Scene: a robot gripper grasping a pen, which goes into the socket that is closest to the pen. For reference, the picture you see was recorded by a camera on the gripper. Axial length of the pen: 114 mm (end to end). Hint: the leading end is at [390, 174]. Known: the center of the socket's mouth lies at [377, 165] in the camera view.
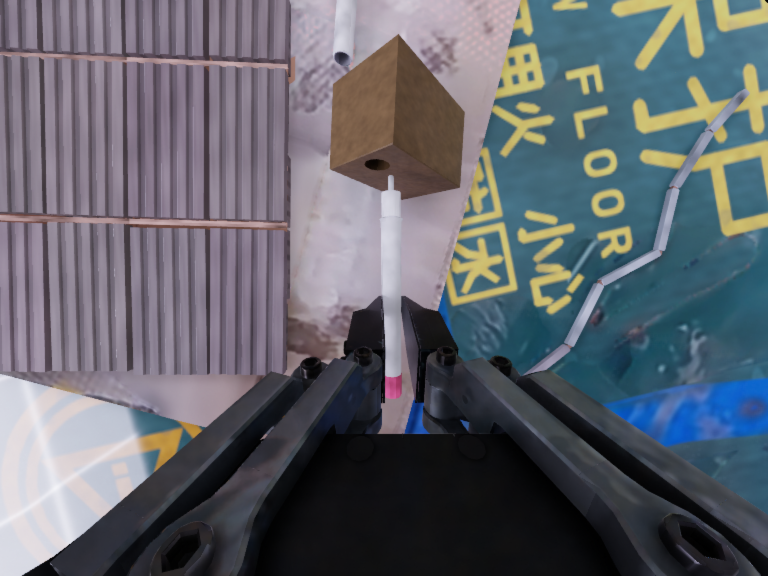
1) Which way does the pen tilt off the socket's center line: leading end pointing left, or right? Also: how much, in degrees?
left, 3°
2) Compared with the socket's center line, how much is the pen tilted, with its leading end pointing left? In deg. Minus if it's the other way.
+3
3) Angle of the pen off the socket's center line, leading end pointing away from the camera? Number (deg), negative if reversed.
-4
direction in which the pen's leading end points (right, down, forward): [-0.01, -0.99, -0.12]
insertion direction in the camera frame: [0.05, -1.00, -0.04]
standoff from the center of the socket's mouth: 4 mm
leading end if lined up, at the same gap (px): [376, 172]
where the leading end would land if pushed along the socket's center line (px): [391, 167]
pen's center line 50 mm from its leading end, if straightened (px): [385, 276]
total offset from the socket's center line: 7 mm
